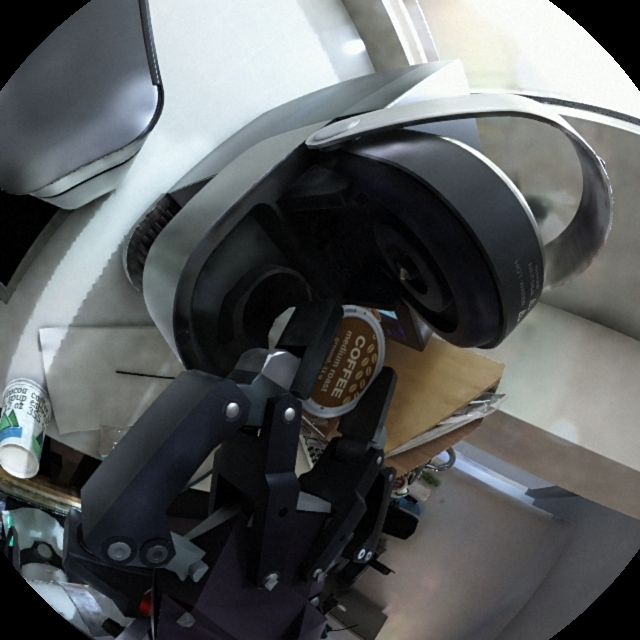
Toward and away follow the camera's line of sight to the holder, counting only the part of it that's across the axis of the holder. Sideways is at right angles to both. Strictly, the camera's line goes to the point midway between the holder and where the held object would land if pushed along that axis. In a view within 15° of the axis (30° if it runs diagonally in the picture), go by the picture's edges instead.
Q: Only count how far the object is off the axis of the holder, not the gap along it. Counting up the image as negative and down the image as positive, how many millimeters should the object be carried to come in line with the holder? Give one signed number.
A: -7.3 mm
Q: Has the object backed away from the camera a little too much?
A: Yes
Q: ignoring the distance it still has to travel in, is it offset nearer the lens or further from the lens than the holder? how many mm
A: further from the lens, 14.2 mm
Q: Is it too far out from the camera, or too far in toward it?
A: Too far out from the camera, 14.2 mm.
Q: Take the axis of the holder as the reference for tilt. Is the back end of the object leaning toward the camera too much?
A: Yes
